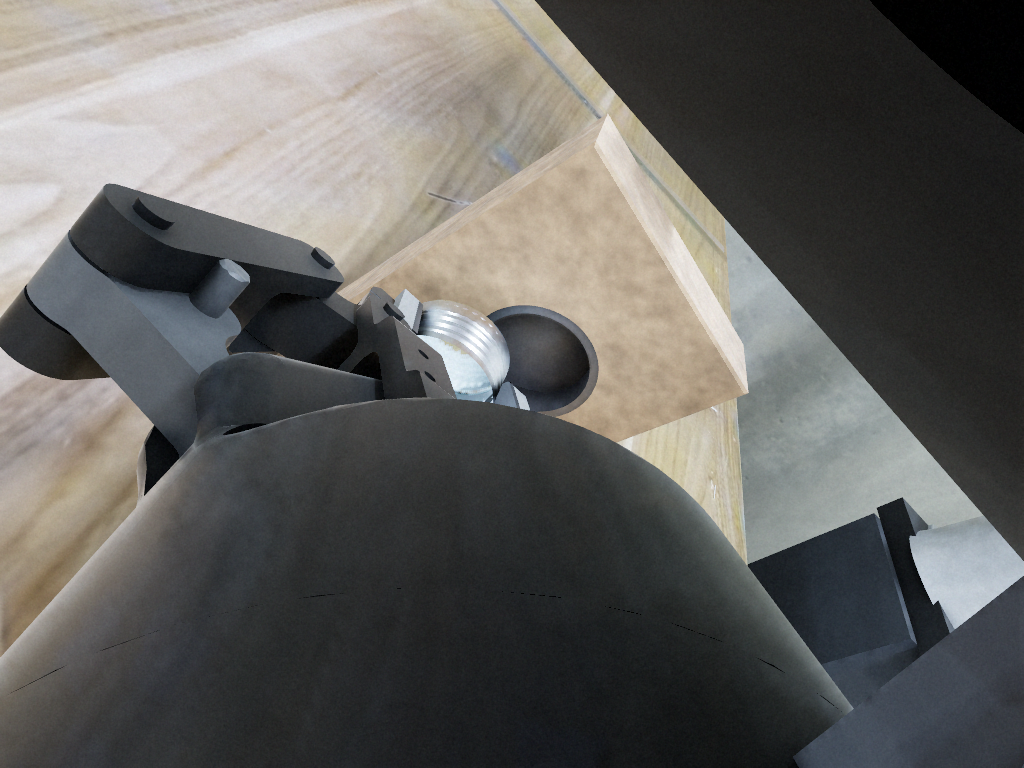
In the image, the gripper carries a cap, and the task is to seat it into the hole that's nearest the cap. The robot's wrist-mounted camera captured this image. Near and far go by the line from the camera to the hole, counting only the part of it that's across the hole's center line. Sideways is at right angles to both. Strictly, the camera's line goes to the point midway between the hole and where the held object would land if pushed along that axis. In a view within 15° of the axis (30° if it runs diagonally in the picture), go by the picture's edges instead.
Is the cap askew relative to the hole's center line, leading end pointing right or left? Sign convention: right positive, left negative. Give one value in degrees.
1
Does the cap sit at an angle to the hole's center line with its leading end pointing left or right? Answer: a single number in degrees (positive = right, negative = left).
1
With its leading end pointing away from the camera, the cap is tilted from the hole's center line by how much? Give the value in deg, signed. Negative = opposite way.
-5
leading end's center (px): [454, 348]
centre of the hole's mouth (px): [531, 364]
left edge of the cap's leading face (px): [401, 323]
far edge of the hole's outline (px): [510, 405]
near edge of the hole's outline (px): [553, 319]
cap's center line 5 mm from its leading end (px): [449, 358]
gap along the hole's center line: 7.3 mm
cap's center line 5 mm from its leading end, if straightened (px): [449, 357]
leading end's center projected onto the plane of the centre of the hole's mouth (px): [461, 335]
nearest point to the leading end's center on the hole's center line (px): [526, 378]
